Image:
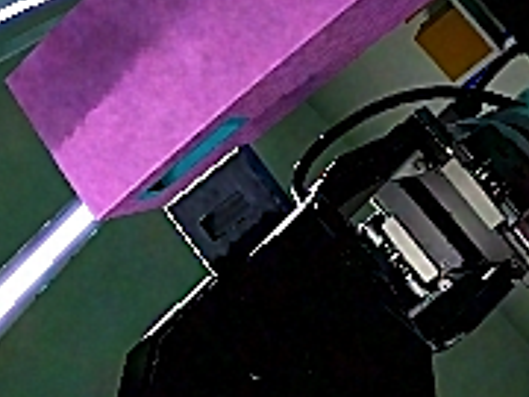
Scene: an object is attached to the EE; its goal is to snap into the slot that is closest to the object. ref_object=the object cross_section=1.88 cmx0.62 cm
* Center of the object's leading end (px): (205, 175)
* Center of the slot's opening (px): (192, 158)
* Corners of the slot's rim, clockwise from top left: (144, 193), (223, 125), (240, 124), (164, 189)
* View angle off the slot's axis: 76.8°
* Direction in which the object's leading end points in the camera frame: [-0.60, -0.80, -0.04]
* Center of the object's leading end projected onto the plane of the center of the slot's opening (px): (190, 154)
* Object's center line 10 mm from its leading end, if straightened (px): (236, 219)

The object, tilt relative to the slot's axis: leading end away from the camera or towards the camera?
Towards

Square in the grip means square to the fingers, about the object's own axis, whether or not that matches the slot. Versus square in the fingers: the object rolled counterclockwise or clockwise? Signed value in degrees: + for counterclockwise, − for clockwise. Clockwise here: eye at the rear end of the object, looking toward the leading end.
-5.2

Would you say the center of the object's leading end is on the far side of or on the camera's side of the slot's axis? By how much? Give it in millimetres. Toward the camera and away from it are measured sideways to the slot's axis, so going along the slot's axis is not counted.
Unclear from this view: somewhere between 12.0 mm to the camera's side and 1.0 mm to the camera's side. I'd look again from closer, or from another side.
